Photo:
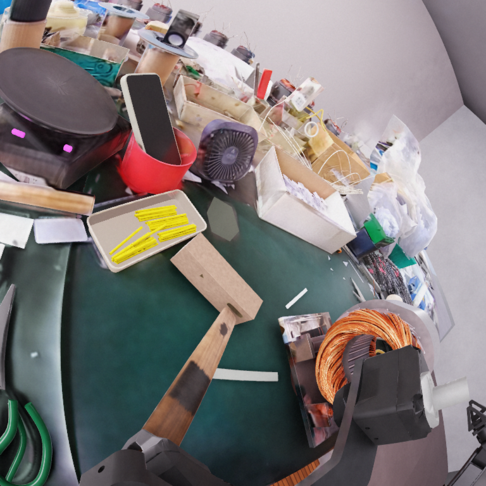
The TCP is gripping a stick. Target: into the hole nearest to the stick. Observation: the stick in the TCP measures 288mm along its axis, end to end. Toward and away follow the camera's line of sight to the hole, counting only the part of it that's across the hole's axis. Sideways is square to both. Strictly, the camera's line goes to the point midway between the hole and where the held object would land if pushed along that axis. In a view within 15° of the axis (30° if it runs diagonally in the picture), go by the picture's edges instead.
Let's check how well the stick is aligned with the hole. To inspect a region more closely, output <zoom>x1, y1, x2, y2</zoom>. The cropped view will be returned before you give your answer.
<zoom>160, 290, 260, 390</zoom>
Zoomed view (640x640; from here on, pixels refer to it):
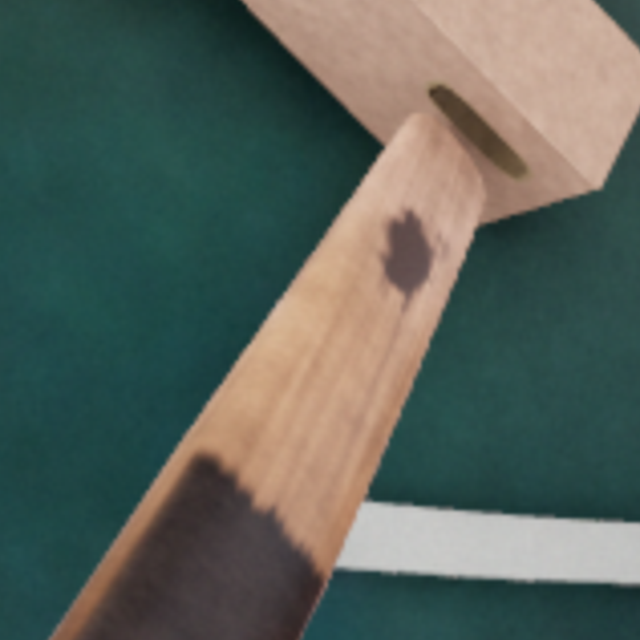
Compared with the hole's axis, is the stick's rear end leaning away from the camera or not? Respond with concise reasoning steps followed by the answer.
If it were straight, the stick would be seen about 56° from end-on
It's seen about 33° from end-on
Its rear end leans 56 - 33 = 23° towards the camera, so its leading end points away from the camera
Final answer: No
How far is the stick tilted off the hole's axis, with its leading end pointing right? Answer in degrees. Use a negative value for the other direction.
-2
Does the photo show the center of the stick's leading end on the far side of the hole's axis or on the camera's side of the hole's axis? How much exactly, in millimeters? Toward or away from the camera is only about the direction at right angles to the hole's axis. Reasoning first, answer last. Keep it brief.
Leading end at [455, 144], hole at [478, 132]
Gap along the axis ≈ 3.6 mm
Pushed straight in, it lands at [463, 130]
Its miss has a component of 6.5 px away from the camera
Scale that way ≈ 3.03 px/mm
Offset = 6.5 / 3.03 = 2.1 mm
Final answer: 2.1 mm to the far side
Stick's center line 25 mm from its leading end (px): [418, 211]
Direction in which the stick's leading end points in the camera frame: [0.21, -0.22, 0.95]
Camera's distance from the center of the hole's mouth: 29.6 cm
